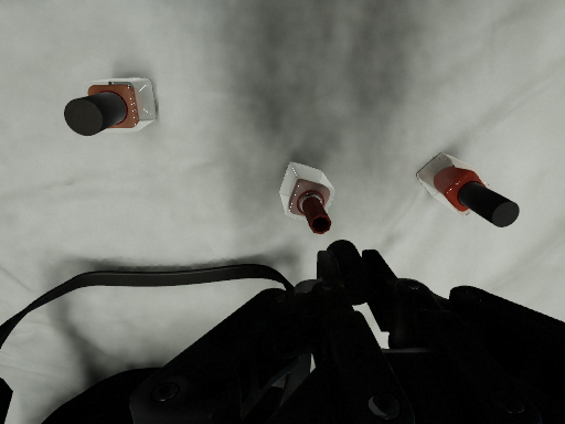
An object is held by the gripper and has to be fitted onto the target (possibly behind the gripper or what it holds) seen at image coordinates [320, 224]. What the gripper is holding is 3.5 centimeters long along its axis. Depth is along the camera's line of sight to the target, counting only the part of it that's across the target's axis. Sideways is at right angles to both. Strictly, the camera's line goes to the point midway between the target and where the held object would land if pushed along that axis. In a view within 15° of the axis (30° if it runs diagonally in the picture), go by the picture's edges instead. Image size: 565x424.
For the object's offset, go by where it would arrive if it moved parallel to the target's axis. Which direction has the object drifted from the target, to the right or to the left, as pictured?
It has drifted to the right.
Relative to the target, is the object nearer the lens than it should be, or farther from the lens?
Farther
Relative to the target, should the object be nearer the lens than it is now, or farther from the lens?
Nearer
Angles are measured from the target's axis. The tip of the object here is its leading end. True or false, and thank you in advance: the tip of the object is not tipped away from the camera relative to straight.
False
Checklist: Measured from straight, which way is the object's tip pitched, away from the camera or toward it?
The tip is pitched 7° away from the camera.
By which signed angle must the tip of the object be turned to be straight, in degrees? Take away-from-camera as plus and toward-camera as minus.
-7°
